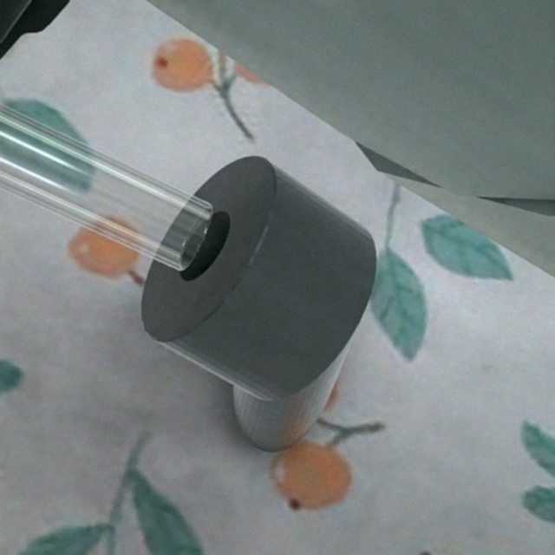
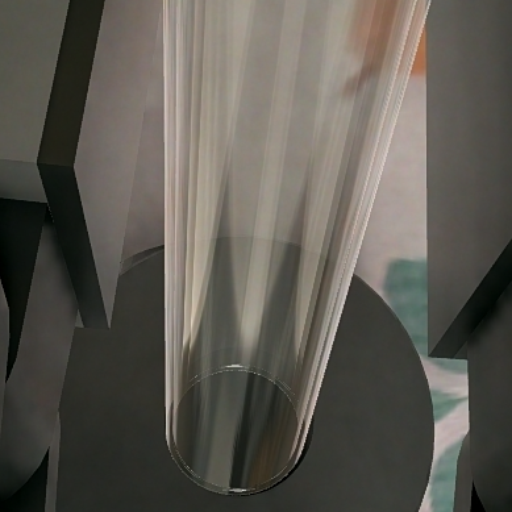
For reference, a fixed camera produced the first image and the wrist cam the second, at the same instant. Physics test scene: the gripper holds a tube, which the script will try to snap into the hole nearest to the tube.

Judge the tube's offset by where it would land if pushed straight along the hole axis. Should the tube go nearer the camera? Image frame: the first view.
No
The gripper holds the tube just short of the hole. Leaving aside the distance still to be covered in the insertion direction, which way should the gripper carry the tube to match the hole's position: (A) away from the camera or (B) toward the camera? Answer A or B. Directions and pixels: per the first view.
A
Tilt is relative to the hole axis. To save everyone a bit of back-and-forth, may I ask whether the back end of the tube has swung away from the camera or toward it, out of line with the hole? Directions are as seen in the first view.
Away
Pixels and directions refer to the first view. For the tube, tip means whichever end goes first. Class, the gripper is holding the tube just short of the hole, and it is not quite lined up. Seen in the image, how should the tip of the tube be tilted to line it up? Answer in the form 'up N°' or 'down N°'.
down 7°
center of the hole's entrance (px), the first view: (204, 245)
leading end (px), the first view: (195, 237)
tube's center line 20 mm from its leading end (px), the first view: (128, 206)
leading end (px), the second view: (236, 428)
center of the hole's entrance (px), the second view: (239, 419)
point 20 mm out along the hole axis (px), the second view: (246, 390)
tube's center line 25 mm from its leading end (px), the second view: (247, 347)
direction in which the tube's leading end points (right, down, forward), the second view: [-0.10, 0.55, 0.83]
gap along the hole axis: 4.3 mm
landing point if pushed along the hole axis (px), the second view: (234, 433)
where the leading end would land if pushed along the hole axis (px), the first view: (208, 245)
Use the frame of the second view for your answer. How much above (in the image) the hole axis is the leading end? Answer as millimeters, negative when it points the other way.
-2.0
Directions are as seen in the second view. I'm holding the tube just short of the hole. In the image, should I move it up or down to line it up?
up
